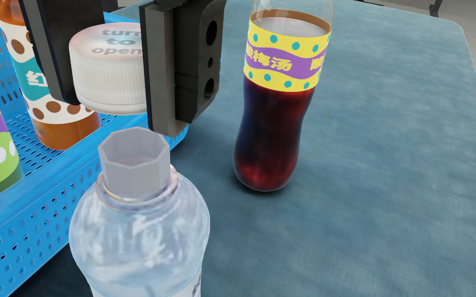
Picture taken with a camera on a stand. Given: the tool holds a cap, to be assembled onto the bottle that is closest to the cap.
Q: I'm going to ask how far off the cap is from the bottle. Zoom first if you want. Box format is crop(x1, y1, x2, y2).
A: crop(10, 0, 250, 240)
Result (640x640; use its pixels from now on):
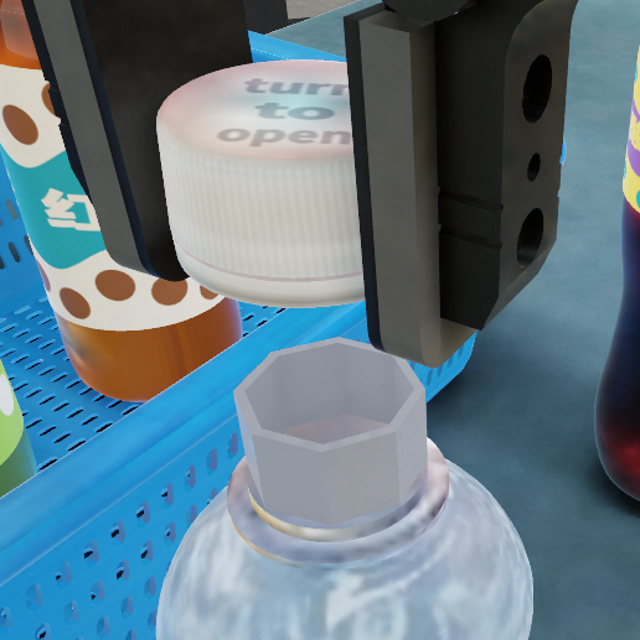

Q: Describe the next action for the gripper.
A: Shift the cap 2.7 mm further from the camera. Then push it straight on.

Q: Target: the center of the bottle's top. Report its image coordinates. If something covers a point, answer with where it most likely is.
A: (330, 390)

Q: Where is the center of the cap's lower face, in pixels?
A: (317, 238)

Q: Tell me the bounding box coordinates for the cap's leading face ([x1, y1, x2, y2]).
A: [177, 181, 447, 309]

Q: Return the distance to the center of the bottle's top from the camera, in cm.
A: 13.4 cm

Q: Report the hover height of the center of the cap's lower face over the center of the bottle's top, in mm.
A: 25.2

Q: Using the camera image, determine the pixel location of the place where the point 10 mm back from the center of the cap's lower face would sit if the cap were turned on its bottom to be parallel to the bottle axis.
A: (308, 160)

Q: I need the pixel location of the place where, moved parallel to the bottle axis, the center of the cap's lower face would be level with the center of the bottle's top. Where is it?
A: (334, 401)
